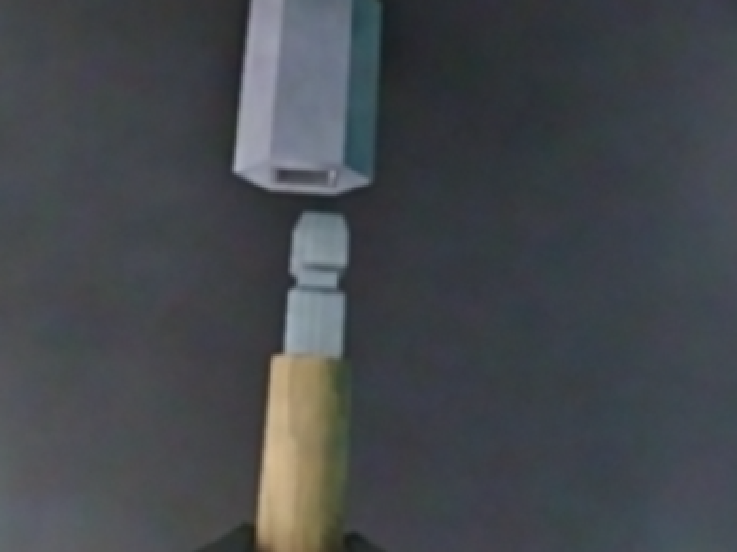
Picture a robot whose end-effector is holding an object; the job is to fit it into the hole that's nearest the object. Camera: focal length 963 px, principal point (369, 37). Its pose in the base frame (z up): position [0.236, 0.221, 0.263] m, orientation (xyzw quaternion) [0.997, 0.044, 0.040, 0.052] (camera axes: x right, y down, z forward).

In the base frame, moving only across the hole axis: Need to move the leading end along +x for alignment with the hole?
no

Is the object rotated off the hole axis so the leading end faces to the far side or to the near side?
far side

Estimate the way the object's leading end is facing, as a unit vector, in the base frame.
[0.01, 0.85, -0.53]

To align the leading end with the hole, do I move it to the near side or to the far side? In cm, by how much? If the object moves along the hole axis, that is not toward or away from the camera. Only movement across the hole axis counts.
far side, 0.30 cm

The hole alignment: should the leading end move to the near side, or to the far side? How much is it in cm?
far side, 0.30 cm

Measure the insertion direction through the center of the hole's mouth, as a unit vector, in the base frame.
[0.00, 0.87, -0.49]

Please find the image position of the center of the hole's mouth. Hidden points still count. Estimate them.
(303, 177)

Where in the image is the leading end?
(321, 218)

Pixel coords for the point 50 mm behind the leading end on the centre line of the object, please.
(301, 509)

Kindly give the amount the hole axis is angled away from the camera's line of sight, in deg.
75 degrees

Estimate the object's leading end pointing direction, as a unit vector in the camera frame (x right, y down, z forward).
[0.04, -0.90, 0.44]

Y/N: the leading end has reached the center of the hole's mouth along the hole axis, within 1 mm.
no

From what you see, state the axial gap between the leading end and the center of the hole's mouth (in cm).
0.85 cm

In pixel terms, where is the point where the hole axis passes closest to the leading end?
(300, 220)

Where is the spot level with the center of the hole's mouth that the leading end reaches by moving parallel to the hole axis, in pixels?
(324, 174)
